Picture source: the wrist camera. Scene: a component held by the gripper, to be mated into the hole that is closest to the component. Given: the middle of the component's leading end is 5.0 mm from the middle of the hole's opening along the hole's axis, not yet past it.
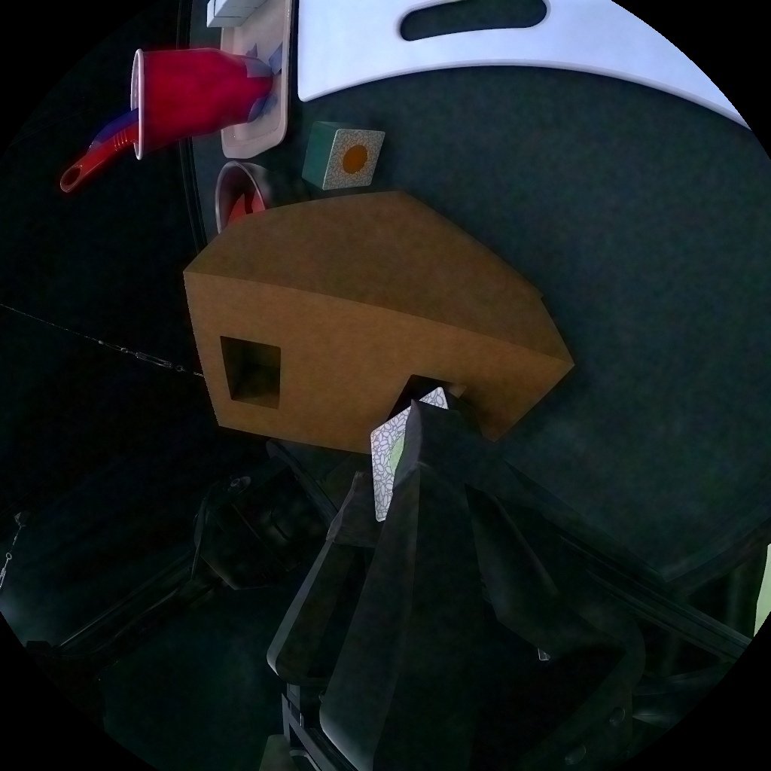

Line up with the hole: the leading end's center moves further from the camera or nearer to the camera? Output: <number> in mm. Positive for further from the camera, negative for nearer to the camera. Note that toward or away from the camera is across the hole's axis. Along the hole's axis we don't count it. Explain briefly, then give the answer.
Leading end at [421, 420], hole at [421, 409]
Gap along the axis ≈ 5.0 mm
Pushed straight in, it lands at [420, 409]
Its miss has a component of 0.1 px nearer to the camera
Scale that way ≈ 1.43 px/mm
Offset = 0.1 / 1.43 = 0.1 mm
Answer: 0.1

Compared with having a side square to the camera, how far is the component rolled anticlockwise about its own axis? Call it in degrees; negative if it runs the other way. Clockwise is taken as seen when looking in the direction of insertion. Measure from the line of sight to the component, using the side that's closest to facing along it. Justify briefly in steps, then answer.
Across its leading end, its midline runs from [388, 440] to [458, 396]
Square to the camera, that would run from [375, 428] to [467, 410]
So it's rolled about 35° anticlockwise
Answer: 35

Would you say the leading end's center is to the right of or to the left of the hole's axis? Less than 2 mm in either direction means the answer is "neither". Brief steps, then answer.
Leading end at [421, 420], hole at [421, 409]
Gap along the axis ≈ 5.0 mm
Pushed straight in, it lands at [420, 409]
Its miss has a component of 0.6 px to the left
Scale that way ≈ 2.52 px/mm
Offset = 0.6 / 2.52 = 0.2 mm
Answer: neither

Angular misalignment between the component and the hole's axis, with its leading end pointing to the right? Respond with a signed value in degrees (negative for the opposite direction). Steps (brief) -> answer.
Leading end at [421, 420]
10 mm back along its center line: [425, 442]
If it were straight, that would be at [422, 442]
The difference has a component of 2.9 px to the right
At about 2.71 px/mm, that's 2.9 / 2.71 = 1.1 mm
Its tail end leans asin(1.1 / 10) = 6° that way, so its leading end points to the left
Answer: -6

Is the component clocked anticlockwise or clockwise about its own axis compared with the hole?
clockwise

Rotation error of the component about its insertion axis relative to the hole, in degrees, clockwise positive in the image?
+28

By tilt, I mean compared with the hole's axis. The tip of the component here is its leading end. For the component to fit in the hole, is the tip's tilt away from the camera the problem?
Yes

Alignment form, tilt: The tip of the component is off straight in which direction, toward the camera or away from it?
The tip is off straight by 2° away from the camera.

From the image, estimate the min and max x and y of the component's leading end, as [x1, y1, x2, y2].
[369, 384, 474, 447]

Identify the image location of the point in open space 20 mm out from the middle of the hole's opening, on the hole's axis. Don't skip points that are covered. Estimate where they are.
[423, 454]

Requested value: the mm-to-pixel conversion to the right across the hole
2.5
